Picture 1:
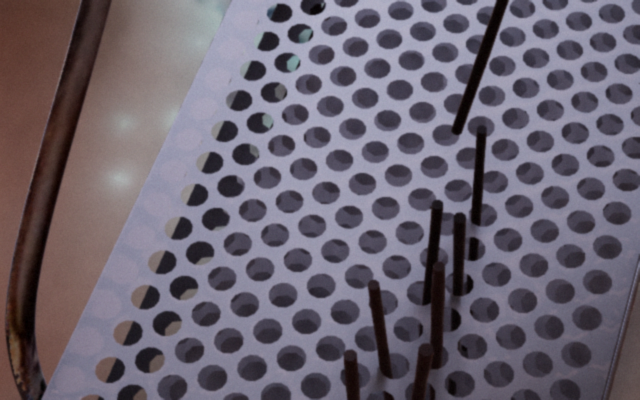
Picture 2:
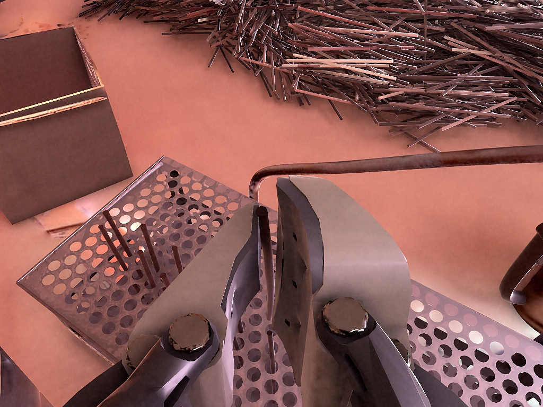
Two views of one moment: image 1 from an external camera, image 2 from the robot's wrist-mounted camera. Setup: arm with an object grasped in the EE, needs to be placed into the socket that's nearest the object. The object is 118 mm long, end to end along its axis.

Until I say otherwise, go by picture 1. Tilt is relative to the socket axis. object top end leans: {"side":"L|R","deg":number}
{"side":"R","deg":11}
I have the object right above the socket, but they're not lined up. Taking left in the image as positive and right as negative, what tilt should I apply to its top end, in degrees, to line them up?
11°
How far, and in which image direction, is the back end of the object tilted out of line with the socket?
11° to the right
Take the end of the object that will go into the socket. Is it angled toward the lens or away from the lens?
Toward the lens
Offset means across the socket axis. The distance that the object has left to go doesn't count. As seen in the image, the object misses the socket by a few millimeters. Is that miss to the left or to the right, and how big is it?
To the right, 1.5 mm
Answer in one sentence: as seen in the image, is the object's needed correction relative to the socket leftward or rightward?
Its needed correction is leftward.
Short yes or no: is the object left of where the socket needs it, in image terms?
No
